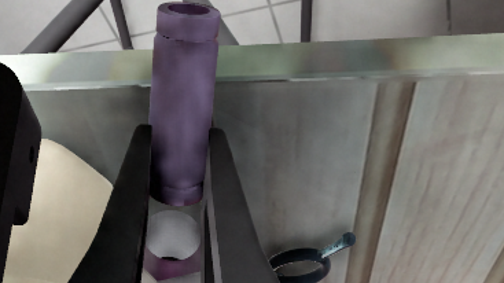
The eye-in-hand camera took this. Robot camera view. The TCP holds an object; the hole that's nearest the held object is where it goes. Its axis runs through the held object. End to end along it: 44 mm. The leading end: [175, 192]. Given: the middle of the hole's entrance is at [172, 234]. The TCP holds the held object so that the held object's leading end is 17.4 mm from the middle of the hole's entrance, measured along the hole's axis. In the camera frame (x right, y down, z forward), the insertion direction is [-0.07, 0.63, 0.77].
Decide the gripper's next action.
Swing the object's rear end 25.0 degrees to the near side, pivoting on its leading end. Move the object 2 mm to the near side. Then slide it straight in.
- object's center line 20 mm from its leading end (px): [181, 115]
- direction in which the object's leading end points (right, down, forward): [-0.07, 0.90, 0.43]
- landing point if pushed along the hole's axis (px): [173, 228]
